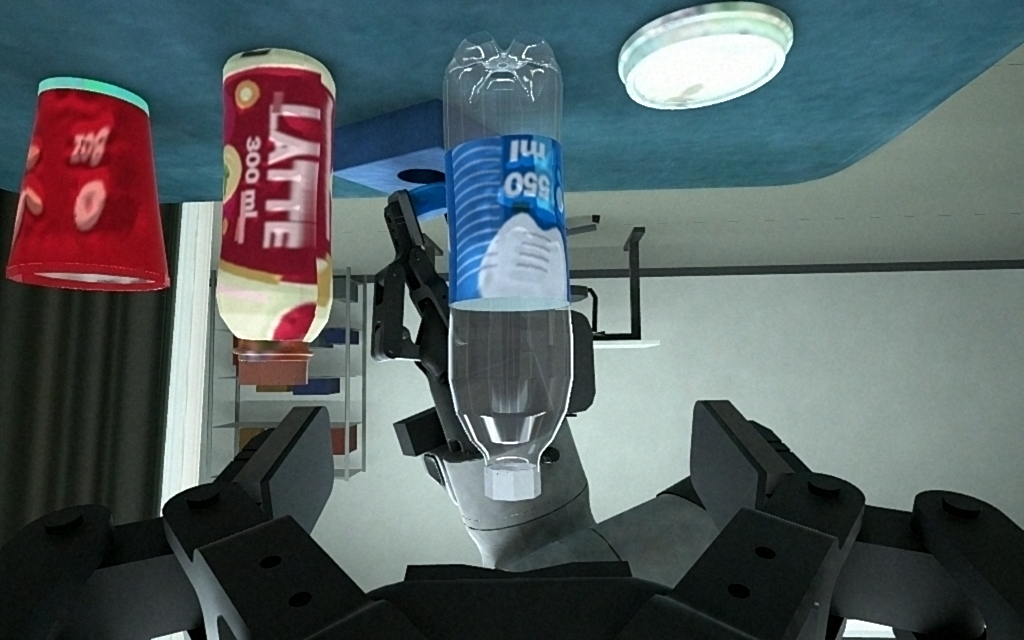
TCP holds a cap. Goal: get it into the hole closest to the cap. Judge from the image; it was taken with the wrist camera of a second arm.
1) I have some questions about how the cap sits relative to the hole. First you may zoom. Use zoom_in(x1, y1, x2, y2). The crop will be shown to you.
zoom_in(360, 130, 460, 230)
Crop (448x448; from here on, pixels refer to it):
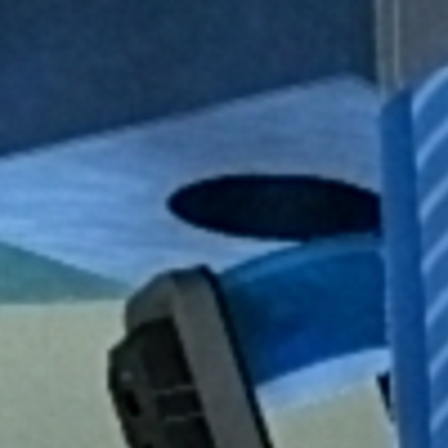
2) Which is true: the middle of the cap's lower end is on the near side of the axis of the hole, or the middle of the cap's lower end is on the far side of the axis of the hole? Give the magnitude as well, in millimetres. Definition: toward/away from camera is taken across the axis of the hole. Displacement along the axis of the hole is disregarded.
Can't tell exactly from this view: probably between 7.0 mm to the near side and 3.0 mm to the far side. I'd look again from closer, or from another side.
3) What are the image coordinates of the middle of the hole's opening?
(280, 208)
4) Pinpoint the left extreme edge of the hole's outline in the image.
(165, 204)
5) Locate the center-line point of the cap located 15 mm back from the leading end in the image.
(313, 366)
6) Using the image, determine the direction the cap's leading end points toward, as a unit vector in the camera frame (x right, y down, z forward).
[-0.33, -0.95, 0.00]
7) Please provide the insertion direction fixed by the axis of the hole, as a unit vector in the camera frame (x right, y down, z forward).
[-0.01, -1.00, 0.07]
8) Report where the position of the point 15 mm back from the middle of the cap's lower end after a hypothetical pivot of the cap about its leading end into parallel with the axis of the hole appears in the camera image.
(280, 370)
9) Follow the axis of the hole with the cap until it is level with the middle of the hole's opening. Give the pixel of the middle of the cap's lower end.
(280, 202)
